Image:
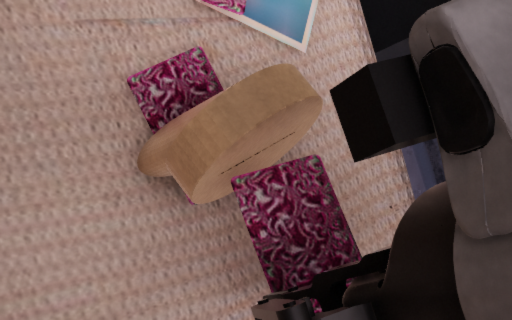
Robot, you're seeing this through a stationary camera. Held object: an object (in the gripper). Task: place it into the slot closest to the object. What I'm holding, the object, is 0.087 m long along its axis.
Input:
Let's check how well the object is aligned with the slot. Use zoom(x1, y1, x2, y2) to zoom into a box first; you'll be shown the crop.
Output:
zoom(160, 40, 440, 320)
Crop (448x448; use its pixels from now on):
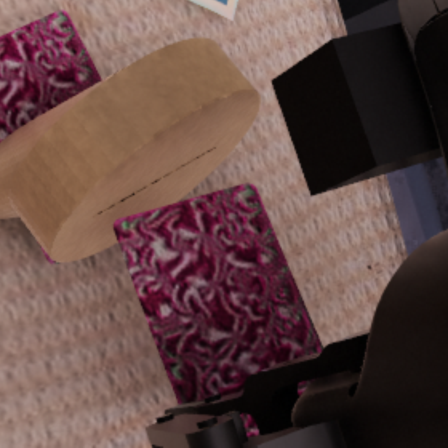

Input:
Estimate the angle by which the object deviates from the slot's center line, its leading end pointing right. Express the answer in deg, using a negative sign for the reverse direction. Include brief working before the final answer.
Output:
Leading end at [184, 200]
50 mm back along its center line: [238, 337]
If it were straight, that would be at [275, 315]
The difference has a component of 42.1 px left
At about 3.01 px/mm, that's 42.1 / 3.01 = 14.0 mm
Its back end leans asin(14.0 / 50) = 16° that way, so its leading end points right
Answer: 16

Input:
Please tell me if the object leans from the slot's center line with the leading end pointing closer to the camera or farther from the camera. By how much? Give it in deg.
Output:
0°

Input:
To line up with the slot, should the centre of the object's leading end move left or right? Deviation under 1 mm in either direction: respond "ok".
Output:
Left

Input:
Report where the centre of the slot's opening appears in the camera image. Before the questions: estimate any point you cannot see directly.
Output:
[158, 180]

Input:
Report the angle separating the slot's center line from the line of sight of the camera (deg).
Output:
76

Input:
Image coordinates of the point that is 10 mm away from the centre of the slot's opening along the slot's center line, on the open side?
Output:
[175, 202]

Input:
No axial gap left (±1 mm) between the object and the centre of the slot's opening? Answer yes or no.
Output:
No

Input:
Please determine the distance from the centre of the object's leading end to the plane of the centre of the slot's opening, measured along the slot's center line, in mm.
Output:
12.3

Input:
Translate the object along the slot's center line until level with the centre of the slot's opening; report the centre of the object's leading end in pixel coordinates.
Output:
[162, 173]

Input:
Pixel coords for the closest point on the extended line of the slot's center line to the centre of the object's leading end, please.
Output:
[179, 207]
